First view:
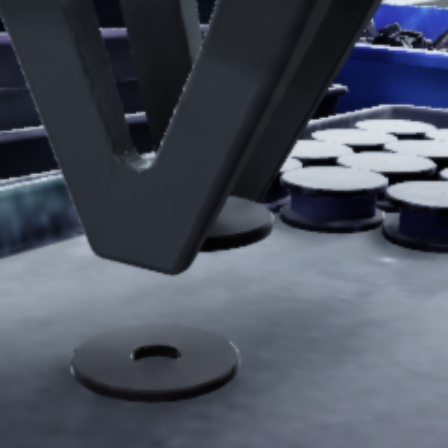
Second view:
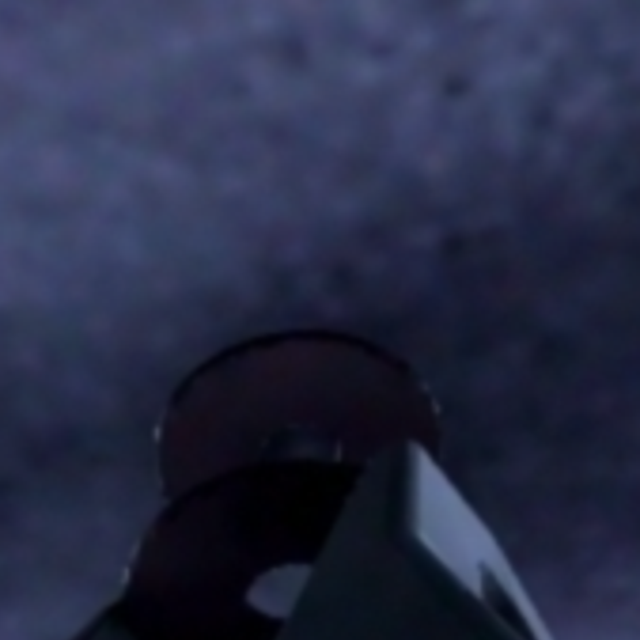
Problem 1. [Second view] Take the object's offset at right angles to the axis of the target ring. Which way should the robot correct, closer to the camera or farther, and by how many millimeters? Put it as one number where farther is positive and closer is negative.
+5 mm
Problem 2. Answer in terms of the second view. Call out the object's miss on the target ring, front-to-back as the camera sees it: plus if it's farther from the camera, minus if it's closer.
-5 mm
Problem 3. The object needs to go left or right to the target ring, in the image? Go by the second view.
Right
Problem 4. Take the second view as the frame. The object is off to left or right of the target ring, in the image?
Left
